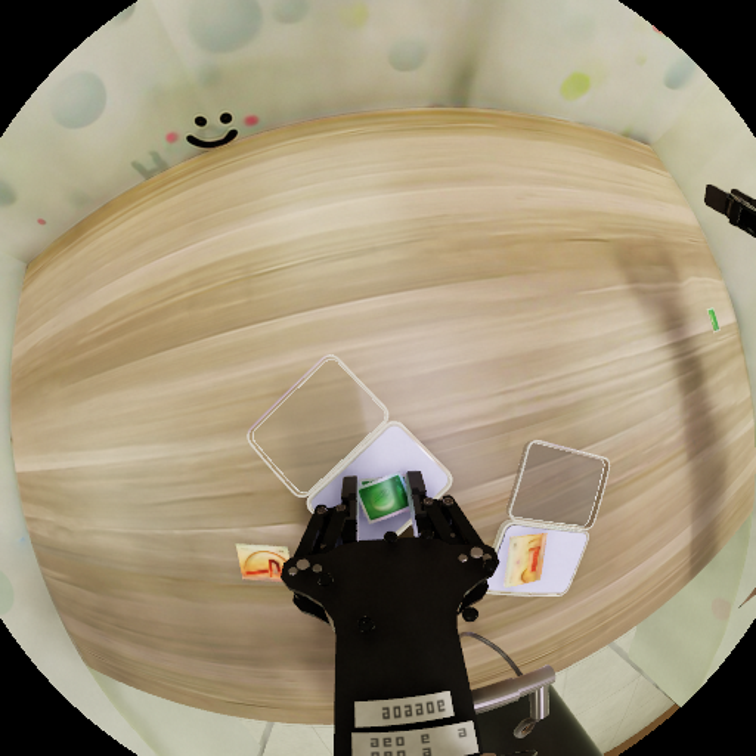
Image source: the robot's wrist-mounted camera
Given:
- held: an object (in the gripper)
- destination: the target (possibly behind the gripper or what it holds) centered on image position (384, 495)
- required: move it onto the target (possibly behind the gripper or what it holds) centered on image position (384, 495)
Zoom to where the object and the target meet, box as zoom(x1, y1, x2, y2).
zoom(320, 430, 470, 580)
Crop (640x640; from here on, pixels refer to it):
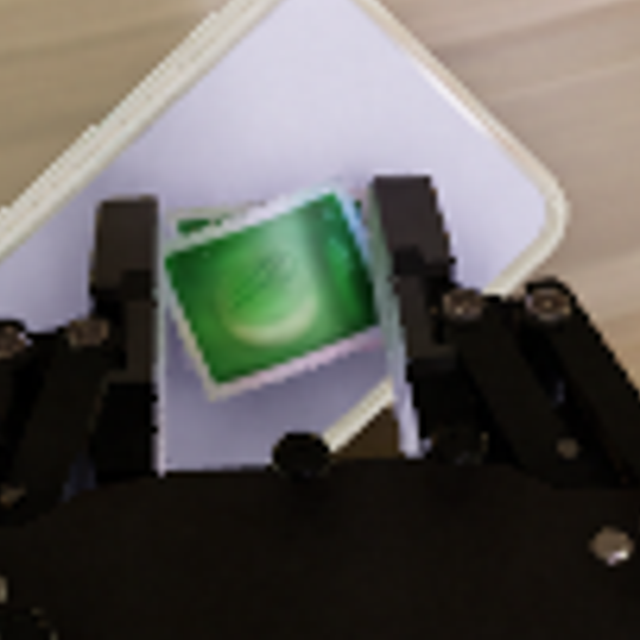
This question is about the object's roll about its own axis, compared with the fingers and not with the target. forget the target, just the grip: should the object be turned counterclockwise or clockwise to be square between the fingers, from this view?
clockwise
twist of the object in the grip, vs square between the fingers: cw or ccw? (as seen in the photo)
ccw
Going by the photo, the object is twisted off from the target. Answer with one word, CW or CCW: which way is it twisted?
CCW
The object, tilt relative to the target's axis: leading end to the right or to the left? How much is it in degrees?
Unclear from this view: probably between 18° left and 12° right. A closer look or another angle would help.
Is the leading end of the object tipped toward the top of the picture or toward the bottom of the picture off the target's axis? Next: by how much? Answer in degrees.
Unclear from this view: somewhere between 17° up and 14° down. I'd look again from closer, or from another side.
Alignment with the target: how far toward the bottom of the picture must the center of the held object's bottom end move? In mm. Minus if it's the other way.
-0.2
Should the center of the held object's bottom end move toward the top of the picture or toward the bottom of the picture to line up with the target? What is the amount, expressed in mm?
0.2 mm up
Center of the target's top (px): [277, 280]
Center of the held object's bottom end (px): [274, 289]
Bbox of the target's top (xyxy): [163, 186, 388, 370]
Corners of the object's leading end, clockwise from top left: [142, 247], [341, 171], [404, 326], [209, 401]
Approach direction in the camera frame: [0.00, 0.14, 0.99]
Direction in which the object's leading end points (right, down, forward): [-0.01, 0.16, 0.99]
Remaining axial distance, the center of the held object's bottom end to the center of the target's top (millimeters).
Hard to tell when looking along the axis: roughly 0 to 16 mm. A side view would settle it.
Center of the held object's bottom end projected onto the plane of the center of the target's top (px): [273, 281]
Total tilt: 1°
